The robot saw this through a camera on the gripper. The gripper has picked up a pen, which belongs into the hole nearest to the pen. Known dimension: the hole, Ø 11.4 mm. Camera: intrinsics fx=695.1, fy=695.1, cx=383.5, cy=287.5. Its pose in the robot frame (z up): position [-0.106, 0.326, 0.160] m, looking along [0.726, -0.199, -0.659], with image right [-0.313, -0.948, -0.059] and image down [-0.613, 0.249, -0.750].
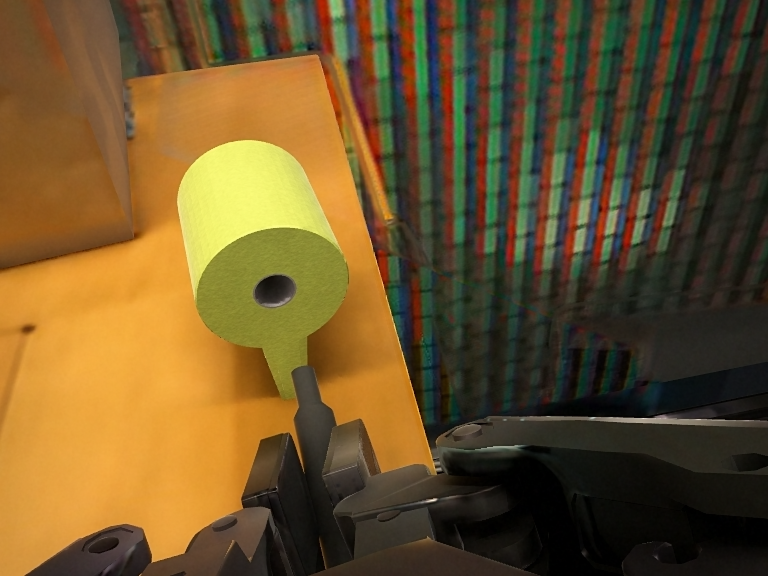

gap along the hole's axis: 30.5 mm
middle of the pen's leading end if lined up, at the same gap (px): (299,365)

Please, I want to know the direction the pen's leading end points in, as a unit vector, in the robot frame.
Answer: [0.98, -0.05, 0.21]
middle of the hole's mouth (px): (274,291)
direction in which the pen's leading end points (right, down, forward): [-0.27, -0.77, 0.58]
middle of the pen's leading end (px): (302,372)
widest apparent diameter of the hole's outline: 41 px
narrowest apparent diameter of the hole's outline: 31 px

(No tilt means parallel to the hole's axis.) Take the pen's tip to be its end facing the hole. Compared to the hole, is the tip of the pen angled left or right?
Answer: Right.

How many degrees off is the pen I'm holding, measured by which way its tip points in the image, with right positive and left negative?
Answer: 3.9°

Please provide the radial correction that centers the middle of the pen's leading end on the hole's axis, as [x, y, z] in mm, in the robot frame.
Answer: [0.0, 0.6, 2.5]

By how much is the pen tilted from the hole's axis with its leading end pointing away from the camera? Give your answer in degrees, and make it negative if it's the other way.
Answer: -11.8
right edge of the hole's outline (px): (294,285)

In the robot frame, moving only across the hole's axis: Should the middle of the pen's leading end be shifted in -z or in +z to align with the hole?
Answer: +z
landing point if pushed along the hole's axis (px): (278,297)

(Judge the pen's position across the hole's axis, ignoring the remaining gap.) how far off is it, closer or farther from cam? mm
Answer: farther, 2.5 mm
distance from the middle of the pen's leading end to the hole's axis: 2.6 mm
